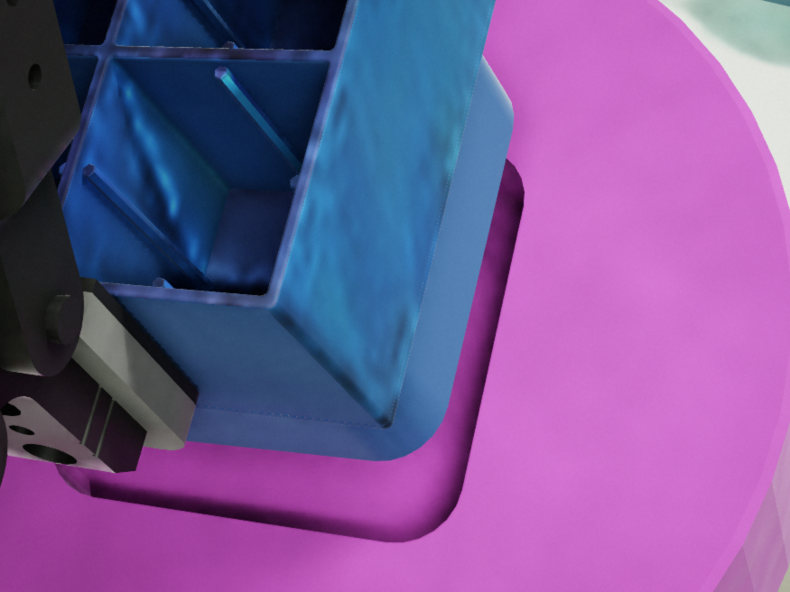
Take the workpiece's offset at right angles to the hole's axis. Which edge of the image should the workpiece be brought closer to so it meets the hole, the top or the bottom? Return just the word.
bottom
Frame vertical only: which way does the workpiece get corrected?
Toward the bottom
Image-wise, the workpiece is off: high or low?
High
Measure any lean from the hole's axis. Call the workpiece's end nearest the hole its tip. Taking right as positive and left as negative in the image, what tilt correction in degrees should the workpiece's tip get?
-8°
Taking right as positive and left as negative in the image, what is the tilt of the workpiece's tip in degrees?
8°
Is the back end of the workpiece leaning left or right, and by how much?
Left, 8°
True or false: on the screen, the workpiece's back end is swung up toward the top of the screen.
True
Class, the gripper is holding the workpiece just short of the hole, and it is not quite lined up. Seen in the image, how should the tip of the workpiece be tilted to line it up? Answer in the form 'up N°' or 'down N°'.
up 2°
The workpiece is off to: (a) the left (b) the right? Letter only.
b
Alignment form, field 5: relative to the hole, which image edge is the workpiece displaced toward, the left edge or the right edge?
Right edge
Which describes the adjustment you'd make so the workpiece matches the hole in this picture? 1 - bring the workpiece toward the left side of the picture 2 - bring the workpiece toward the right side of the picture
1
